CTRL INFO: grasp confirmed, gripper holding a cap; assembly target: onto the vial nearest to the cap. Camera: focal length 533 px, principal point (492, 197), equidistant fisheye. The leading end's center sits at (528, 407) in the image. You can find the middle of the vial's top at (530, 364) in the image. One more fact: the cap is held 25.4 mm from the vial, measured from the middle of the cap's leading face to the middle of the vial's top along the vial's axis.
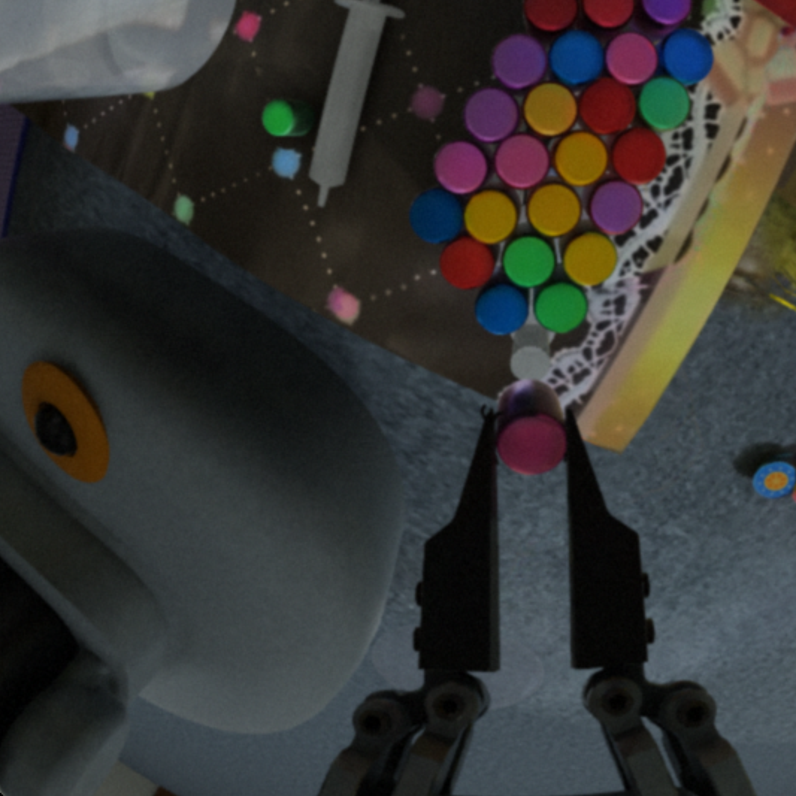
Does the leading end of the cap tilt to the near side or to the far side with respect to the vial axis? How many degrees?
Far side, 6.4°
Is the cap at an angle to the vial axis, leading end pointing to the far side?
Yes
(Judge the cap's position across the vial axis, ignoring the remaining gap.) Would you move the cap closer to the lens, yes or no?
Yes
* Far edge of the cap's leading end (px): (528, 435)
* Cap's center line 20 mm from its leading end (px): (531, 439)
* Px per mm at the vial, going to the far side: 2.9
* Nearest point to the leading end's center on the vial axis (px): (529, 402)
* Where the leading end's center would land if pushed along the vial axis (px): (530, 369)
